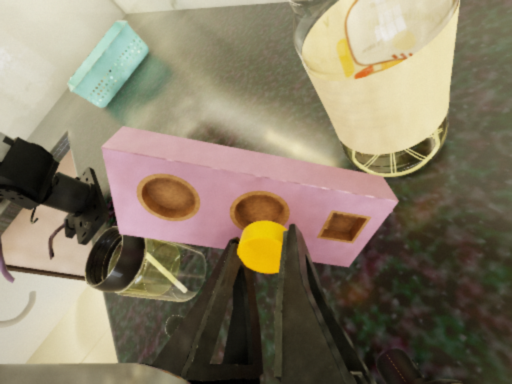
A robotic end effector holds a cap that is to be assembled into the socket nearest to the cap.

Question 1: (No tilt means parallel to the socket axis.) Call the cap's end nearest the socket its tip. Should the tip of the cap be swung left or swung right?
It should be swung left.
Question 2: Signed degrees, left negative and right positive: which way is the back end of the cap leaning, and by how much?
-8.0°
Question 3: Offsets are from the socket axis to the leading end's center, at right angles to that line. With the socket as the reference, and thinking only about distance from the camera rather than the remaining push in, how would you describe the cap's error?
Further from the camera than the target
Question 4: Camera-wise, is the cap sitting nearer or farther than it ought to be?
farther
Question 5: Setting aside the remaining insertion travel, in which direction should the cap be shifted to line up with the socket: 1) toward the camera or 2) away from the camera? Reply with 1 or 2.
1
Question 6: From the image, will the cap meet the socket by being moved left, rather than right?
Yes
